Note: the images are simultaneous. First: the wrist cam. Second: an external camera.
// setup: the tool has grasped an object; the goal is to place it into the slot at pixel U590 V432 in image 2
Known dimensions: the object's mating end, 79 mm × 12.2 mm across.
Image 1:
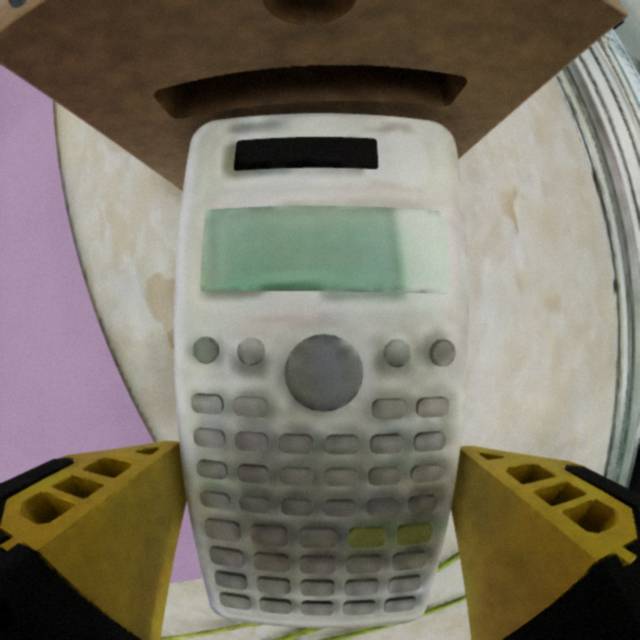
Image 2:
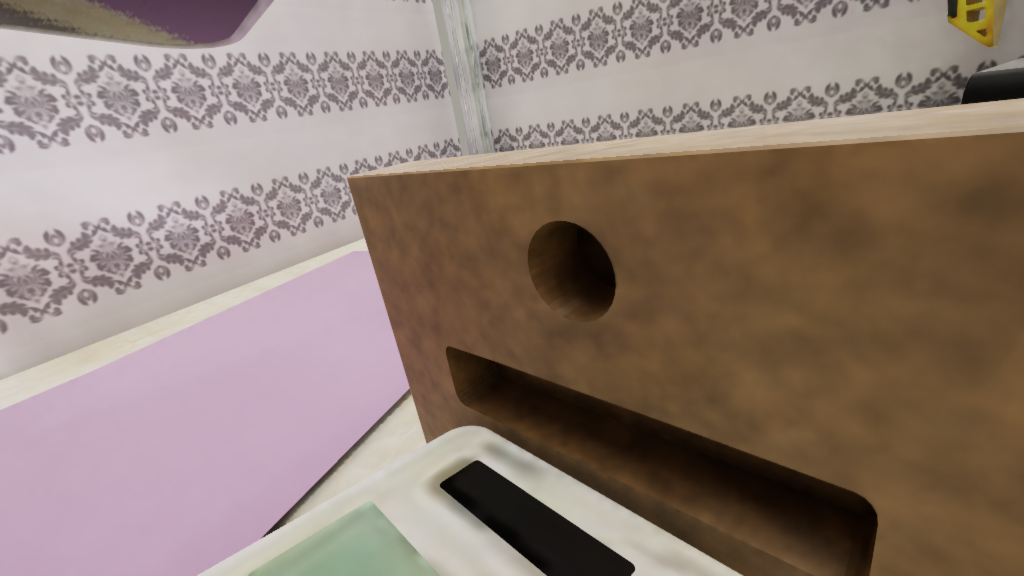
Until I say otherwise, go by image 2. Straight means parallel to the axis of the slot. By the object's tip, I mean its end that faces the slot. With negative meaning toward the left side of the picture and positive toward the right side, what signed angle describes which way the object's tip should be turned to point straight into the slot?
-6°
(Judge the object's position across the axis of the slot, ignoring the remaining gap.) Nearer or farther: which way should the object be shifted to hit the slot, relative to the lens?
Nearer
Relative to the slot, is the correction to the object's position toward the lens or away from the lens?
Toward the lens
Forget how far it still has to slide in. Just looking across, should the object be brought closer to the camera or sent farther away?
closer
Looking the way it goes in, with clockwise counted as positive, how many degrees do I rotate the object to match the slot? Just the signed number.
+2
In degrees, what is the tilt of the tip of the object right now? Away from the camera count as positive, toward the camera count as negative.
+2°
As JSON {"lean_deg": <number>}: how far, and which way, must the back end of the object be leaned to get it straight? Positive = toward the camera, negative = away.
{"lean_deg": -2}
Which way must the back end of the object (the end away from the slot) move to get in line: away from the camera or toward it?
Away from the camera
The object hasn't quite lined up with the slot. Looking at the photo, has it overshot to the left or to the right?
It has overshot to the right.
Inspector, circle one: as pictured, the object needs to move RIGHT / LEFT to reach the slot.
Left
